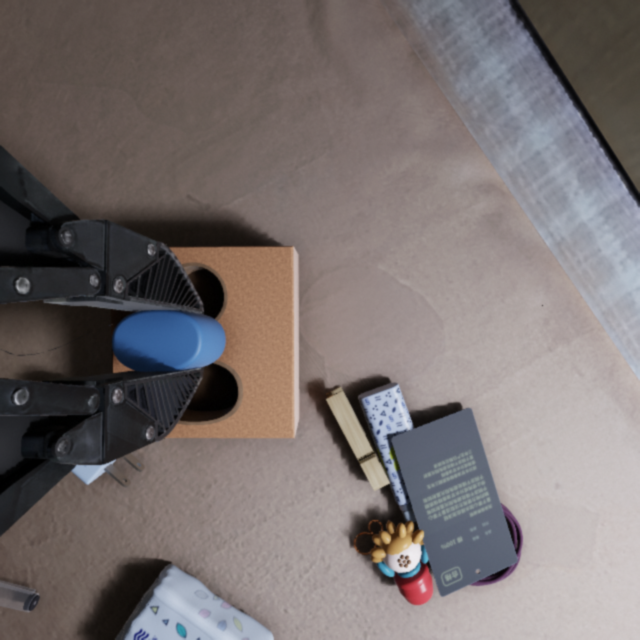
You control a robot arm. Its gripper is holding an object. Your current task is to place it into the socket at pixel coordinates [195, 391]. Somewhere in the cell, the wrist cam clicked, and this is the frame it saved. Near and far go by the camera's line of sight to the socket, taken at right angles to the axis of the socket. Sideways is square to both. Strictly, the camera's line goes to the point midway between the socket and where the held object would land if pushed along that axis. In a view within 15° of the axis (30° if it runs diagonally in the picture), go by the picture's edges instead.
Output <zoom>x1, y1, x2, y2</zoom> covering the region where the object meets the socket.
<zoom>60, 200, 300, 440</zoom>
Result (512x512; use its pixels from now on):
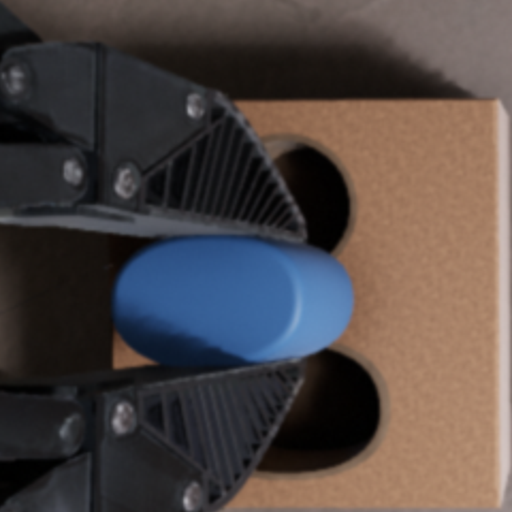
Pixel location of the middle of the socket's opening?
(288, 409)
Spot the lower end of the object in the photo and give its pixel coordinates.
(266, 300)
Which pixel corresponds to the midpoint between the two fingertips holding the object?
(255, 300)
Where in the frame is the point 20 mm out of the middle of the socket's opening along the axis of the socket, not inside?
(259, 428)
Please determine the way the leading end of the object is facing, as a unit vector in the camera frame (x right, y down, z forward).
[0.04, 0.05, 1.00]
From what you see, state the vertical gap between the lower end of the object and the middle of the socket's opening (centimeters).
0.48 cm
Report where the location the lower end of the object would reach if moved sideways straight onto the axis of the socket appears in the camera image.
(281, 413)
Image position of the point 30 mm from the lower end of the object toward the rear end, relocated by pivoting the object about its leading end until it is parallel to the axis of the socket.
(215, 314)
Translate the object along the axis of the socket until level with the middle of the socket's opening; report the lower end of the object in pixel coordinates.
(273, 298)
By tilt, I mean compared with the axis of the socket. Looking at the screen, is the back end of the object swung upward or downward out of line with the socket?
upward
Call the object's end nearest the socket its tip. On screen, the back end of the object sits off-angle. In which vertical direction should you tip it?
Down
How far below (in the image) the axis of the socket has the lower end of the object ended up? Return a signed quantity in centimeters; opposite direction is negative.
-2.57
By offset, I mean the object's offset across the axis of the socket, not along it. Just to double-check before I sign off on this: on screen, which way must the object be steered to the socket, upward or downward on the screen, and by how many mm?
Downward, 25.7 mm
